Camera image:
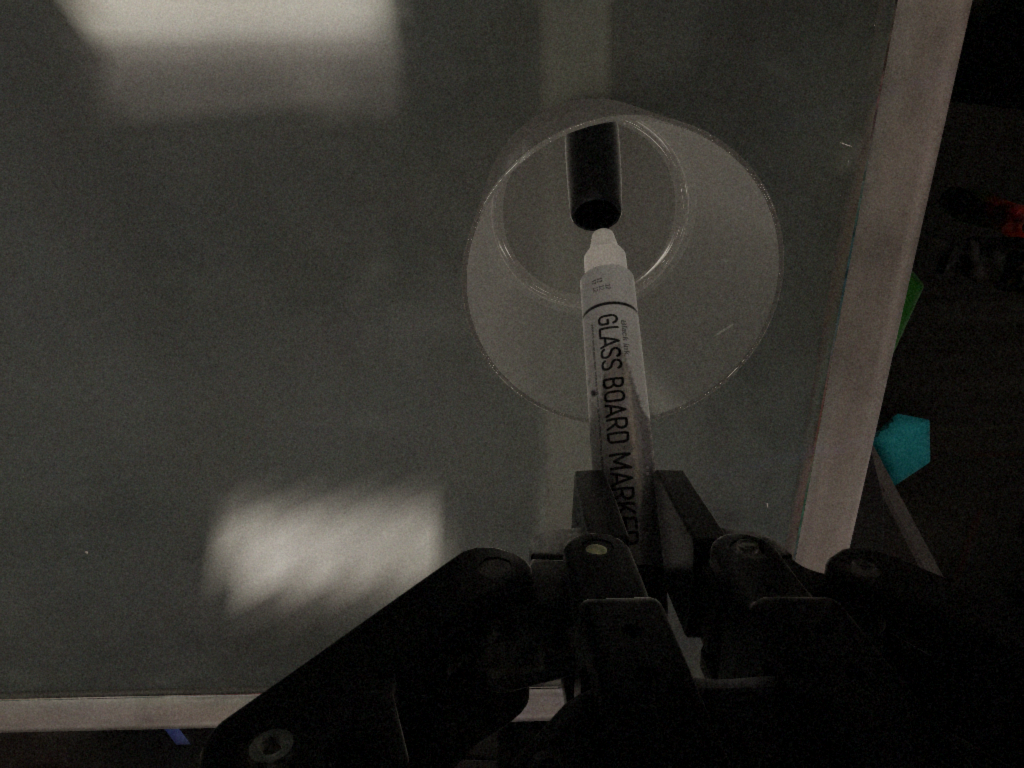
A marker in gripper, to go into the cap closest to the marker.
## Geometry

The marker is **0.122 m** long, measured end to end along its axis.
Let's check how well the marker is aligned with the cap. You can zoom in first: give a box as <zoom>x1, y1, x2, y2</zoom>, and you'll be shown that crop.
<zoom>540, 150, 670, 280</zoom>
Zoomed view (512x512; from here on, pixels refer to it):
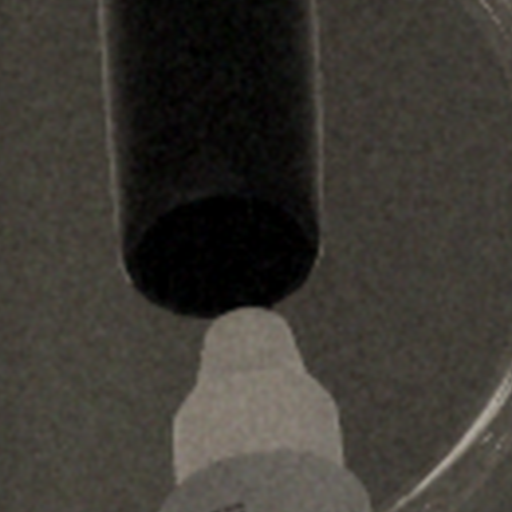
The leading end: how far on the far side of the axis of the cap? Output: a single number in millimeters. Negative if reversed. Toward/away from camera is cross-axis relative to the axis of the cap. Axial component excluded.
-0.6
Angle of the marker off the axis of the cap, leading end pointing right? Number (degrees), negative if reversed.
-1
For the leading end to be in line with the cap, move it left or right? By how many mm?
1.5 mm left
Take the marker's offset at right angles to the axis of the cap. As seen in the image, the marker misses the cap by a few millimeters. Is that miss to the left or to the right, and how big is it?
To the right, 1.5 mm
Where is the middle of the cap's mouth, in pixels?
(221, 254)
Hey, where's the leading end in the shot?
(241, 273)
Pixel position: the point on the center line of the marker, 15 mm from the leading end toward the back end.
(255, 421)
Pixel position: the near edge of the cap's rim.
(217, 195)
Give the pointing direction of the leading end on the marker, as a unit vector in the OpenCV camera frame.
[0.00, -0.87, 0.50]
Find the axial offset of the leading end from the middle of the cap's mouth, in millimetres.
2.6
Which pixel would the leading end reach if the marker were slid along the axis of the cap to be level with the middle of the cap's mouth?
(240, 247)
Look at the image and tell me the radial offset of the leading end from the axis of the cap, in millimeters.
1.6
